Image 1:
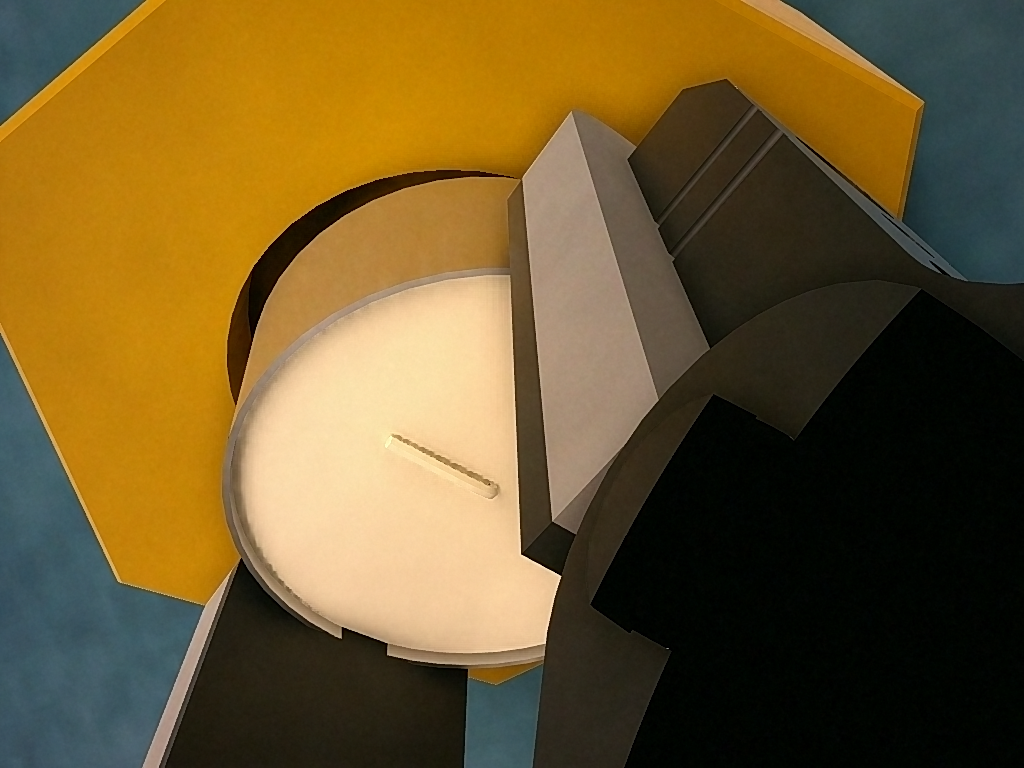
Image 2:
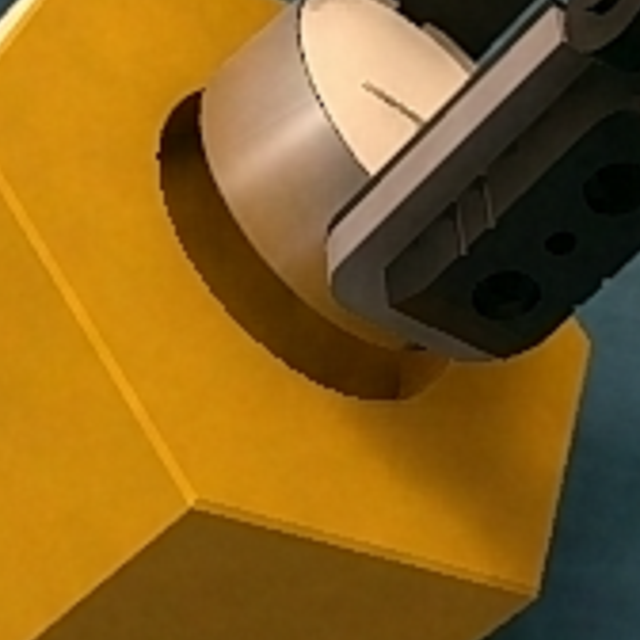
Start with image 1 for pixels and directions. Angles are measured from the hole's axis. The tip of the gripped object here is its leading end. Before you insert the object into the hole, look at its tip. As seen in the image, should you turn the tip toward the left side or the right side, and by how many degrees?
The right side, 4 degrees
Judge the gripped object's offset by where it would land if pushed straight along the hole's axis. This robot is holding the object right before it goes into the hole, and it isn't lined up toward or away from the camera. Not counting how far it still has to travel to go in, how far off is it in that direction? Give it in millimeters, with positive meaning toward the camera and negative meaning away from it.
+2.2 mm
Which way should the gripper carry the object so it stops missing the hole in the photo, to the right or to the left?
It should carry it to the left.
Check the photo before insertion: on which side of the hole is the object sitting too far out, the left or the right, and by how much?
The right, 2.0 mm
